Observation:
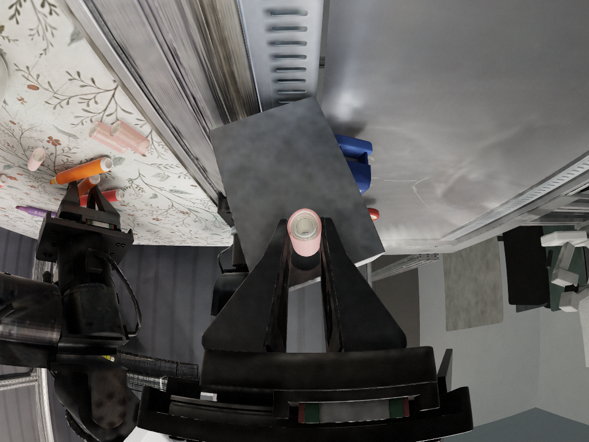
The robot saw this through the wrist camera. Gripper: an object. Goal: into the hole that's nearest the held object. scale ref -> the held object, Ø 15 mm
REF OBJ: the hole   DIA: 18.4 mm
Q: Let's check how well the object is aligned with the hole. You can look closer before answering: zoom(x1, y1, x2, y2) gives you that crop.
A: zoom(270, 190, 370, 290)
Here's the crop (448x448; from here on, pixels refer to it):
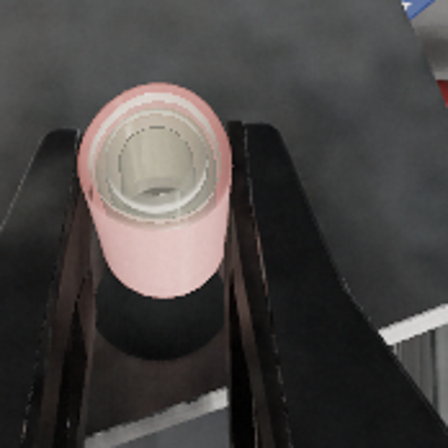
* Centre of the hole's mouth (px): (158, 284)
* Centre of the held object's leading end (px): (164, 236)
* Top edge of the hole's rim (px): (158, 209)
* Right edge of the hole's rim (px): (235, 283)
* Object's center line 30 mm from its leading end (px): (157, 170)
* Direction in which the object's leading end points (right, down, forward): [0.06, 0.28, 0.96]
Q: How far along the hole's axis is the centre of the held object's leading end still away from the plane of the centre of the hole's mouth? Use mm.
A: Can't tell exactly when looking along the axis: probably 0 to 13 mm. A look from the side would help.
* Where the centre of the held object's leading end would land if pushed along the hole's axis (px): (164, 238)
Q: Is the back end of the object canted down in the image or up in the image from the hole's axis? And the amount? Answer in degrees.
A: Up, 1°
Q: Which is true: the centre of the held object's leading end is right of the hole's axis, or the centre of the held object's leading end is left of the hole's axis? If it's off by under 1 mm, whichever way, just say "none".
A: none
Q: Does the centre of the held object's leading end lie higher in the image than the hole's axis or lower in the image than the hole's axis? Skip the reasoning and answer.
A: Higher
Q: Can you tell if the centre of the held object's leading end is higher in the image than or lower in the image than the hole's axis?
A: Higher
